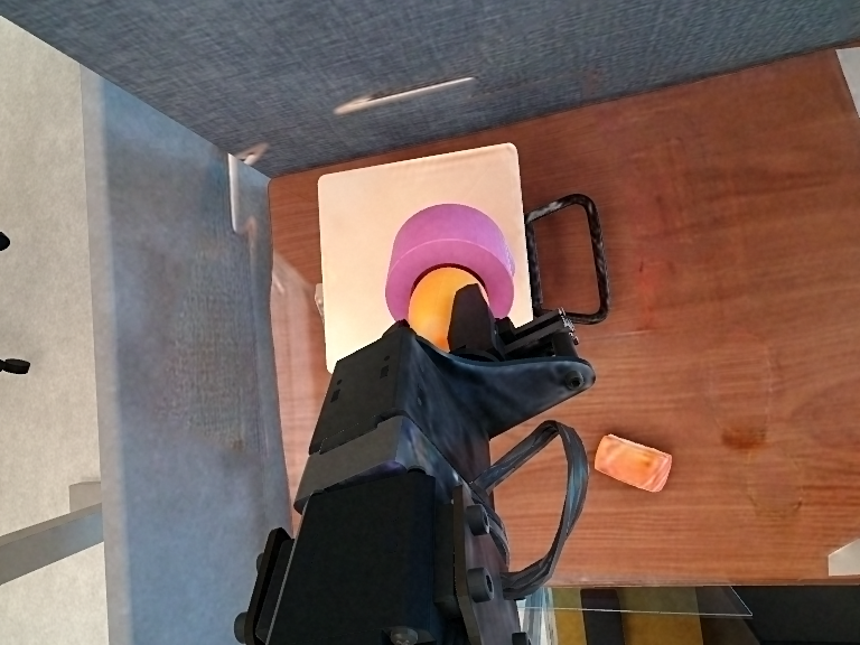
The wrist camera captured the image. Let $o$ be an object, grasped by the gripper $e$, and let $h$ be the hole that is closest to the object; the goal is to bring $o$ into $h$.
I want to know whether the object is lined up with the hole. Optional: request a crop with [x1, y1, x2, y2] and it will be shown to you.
[300, 250, 540, 490]
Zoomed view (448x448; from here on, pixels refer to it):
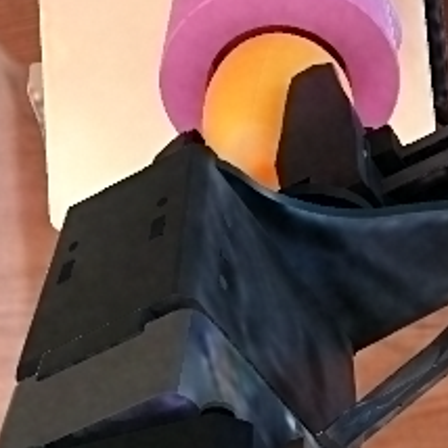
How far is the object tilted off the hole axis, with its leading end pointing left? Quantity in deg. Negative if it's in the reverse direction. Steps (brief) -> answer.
Leading end at (281, 102)
30 mm back along its center line: (264, 140)
If it were straight, that would be at (281, 177)
The difference has a component of 17.5 px left
At about 4.41 px/mm, that's 17.5 / 4.41 = 4.0 mm
Its tail end leans asin(4.0 / 30) = 8° that way, so its leading end points right
Answer: -8
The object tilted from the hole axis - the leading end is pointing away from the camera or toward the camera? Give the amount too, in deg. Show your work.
Leading end at (281, 102)
30 mm back along its center line: (264, 140)
If it were straight, that would be at (281, 177)
The difference has a component of 32.2 px toward the camera
At about 3.42 px/mm, that's 32.2 / 3.42 = 9.4 mm
Its tail end leans asin(9.4 / 30) = 18° that way, so its leading end points away from the camera
Answer: 18 deg away
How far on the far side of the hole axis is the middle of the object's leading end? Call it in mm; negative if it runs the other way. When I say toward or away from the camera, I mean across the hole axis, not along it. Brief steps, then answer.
Leading end at (281, 102), hole at (279, 88)
Gap along the axis ≈ 6.3 mm
Pushed straight in, it lands at (281, 88)
Its miss has a component of 0.2 px away from the camera
Scale that way ≈ 3.16 px/mm
Offset = 0.2 / 3.16 = 0.1 mm
Answer: 0.1
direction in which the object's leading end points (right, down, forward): [0.17, -0.32, 0.93]
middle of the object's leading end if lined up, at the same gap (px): (278, 101)
